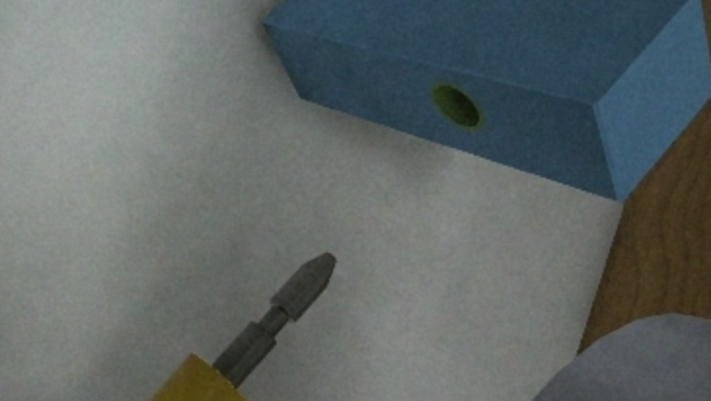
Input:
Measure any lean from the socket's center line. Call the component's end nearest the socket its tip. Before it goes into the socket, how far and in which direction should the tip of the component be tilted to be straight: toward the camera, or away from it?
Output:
3° away from the camera

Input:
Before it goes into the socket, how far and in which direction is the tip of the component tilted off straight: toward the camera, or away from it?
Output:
3° toward the camera

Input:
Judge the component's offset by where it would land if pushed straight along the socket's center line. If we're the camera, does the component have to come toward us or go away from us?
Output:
toward us

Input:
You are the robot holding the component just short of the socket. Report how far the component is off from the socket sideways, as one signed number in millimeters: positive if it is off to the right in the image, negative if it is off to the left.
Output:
+2 mm
